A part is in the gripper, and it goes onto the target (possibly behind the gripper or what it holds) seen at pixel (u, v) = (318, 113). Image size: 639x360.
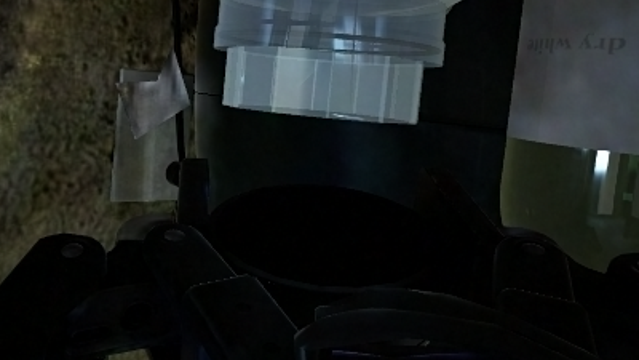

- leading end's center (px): [322, 228]
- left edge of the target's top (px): [223, 104]
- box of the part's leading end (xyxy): [205, 183, 446, 293]
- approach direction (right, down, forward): [0.09, -0.99, -0.07]
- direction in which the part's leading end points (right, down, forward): [0.01, -0.95, -0.30]
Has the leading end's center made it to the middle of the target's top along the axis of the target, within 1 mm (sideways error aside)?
no
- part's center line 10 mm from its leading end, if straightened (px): [317, 270]
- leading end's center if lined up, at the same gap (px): [307, 215]
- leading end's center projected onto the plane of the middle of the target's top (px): [333, 116]
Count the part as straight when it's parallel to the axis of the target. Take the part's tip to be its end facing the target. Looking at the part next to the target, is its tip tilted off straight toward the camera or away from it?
Its tip is tilted off toward the camera.
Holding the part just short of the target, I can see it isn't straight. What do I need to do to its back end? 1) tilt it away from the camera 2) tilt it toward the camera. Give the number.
2
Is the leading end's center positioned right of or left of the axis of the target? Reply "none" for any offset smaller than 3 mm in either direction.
right
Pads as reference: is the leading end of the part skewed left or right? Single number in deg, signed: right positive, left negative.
0
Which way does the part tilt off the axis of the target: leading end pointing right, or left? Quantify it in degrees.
2 degrees left
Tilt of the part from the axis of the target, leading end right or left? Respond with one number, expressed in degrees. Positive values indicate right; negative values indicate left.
-2
